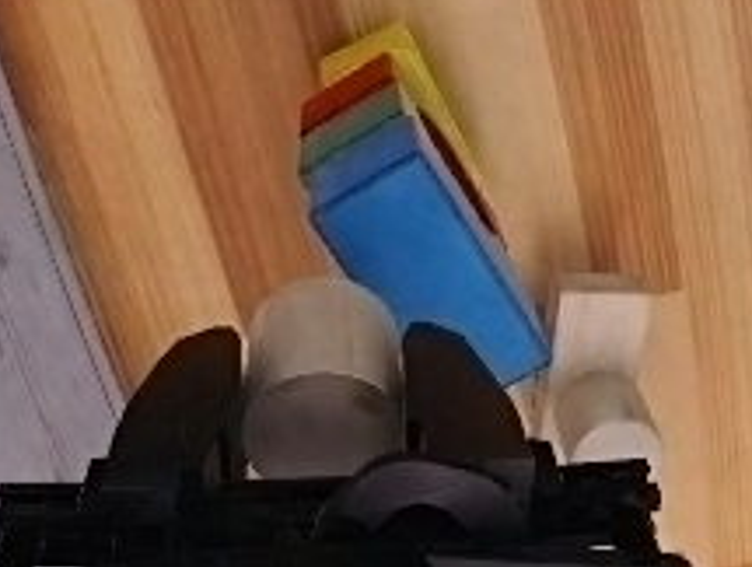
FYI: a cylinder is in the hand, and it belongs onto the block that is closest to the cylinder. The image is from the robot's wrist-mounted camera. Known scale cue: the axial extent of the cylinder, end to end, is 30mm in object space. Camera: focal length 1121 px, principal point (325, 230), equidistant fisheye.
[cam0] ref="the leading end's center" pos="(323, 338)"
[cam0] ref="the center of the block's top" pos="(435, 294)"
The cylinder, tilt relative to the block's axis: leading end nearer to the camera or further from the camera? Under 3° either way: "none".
Nearer
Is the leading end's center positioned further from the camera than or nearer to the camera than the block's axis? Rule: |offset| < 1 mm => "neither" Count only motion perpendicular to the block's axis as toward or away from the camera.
Nearer
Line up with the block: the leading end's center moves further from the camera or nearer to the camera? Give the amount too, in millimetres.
7 mm further
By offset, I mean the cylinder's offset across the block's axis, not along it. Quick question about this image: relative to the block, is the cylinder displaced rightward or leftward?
It's displaced leftward.
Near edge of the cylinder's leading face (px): (315, 275)
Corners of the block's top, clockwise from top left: (305, 218), (421, 150), (555, 364), (447, 423)
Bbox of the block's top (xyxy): [305, 150, 555, 423]
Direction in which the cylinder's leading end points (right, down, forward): [0.00, -0.48, 0.88]
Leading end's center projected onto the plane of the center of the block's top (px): (324, 275)
